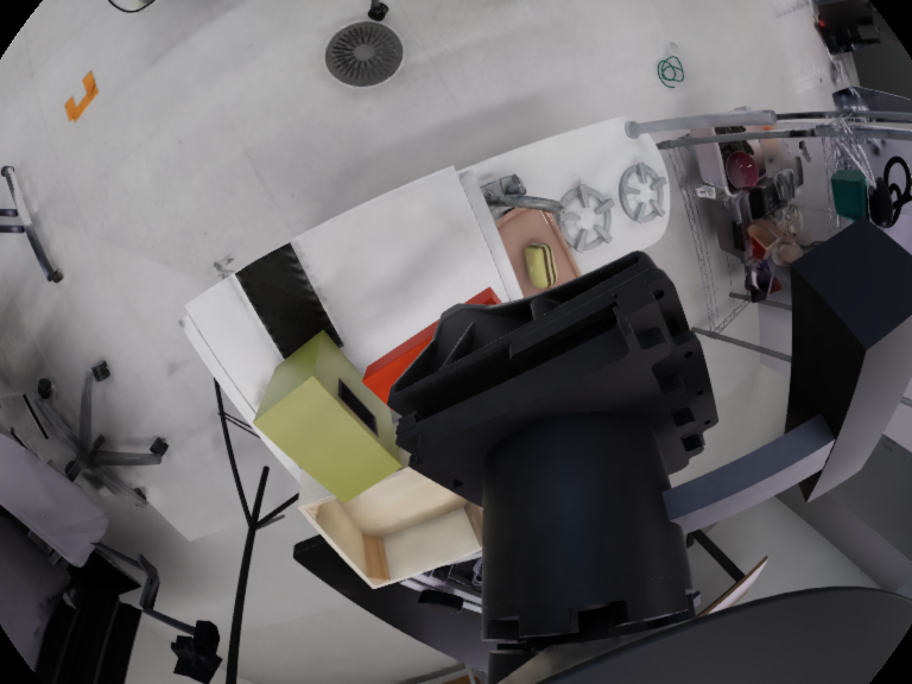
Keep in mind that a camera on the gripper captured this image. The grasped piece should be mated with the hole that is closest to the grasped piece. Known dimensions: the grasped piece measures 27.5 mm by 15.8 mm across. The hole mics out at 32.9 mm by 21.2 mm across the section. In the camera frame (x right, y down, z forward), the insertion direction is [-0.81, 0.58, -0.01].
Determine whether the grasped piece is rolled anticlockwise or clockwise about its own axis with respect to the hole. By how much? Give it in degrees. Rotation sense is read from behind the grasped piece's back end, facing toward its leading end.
0°
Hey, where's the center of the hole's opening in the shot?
(358, 407)
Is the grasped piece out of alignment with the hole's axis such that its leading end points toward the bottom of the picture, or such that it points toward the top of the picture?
Up
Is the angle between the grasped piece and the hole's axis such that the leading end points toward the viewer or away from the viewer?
Away
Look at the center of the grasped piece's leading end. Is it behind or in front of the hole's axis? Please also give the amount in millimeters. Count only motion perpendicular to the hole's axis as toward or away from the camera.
Unclear from this view: probably between 7.0 mm in front and 4.0 mm behind. I'd look again from closer, or from another side.
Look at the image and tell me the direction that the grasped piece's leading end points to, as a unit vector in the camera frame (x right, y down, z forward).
[-0.81, 0.50, 0.31]
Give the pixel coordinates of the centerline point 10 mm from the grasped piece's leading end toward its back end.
(391, 381)
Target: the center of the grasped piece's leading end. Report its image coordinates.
(379, 388)
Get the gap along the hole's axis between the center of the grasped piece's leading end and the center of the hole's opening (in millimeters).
19.3
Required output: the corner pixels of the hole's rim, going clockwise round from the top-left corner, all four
(341, 381), (373, 415), (375, 433), (341, 397)
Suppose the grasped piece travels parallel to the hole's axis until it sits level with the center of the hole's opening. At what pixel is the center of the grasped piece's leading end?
(355, 406)
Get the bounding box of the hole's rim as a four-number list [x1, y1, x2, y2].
[341, 381, 375, 433]
